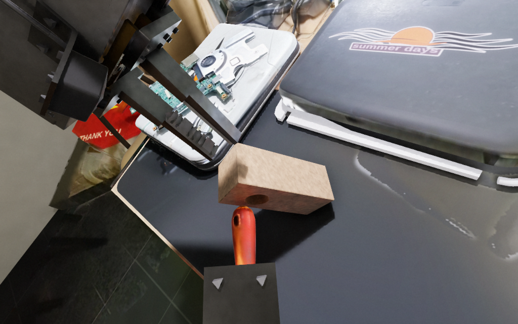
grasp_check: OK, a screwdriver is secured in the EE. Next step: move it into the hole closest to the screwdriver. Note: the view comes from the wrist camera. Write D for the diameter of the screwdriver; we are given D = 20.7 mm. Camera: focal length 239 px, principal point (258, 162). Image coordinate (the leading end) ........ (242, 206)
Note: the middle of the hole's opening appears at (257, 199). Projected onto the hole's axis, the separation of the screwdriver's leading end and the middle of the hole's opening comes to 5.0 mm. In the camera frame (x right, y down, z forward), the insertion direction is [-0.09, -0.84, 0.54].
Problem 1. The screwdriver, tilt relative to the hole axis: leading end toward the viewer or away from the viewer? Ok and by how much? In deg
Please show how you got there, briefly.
If it were straight, the screwdriver would be seen about 68° from end-on
It's seen about 74° from end-on
Its rear end leans 74 - 68 = 6° away from the viewer, so its leading end points toward the viewer
Answer: 6° toward
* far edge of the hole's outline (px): (257, 204)
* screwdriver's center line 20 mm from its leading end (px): (243, 229)
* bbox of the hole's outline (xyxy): [244, 194, 269, 204]
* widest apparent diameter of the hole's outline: 25 px
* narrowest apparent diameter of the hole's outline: 10 px
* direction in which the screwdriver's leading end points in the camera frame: [-0.08, -0.89, 0.44]
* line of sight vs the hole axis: 66°
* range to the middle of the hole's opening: 21.7 cm
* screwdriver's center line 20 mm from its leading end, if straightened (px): (243, 229)
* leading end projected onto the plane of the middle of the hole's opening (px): (242, 201)
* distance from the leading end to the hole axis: 13.2 mm
